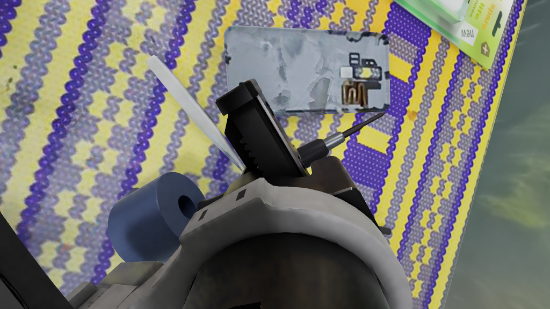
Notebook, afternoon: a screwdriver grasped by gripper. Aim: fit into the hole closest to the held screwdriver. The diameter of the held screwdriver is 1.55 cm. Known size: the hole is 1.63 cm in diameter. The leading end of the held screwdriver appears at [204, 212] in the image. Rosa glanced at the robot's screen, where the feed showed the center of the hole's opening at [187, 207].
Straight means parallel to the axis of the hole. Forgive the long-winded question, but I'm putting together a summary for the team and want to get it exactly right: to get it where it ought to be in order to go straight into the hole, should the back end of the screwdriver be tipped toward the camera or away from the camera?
Toward
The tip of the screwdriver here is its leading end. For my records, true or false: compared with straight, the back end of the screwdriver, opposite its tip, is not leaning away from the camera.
False
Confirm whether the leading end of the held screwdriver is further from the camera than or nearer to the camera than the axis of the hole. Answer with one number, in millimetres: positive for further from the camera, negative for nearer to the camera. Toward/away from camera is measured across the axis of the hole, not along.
+9.9
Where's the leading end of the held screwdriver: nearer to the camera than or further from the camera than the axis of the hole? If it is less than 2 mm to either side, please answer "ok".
Further
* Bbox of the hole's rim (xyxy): [178, 195, 196, 219]
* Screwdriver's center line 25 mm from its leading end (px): [235, 195]
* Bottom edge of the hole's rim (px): [193, 218]
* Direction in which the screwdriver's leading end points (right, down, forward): [-0.86, 0.49, 0.17]
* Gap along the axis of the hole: 3.0 mm
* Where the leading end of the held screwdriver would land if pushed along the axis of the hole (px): [200, 214]
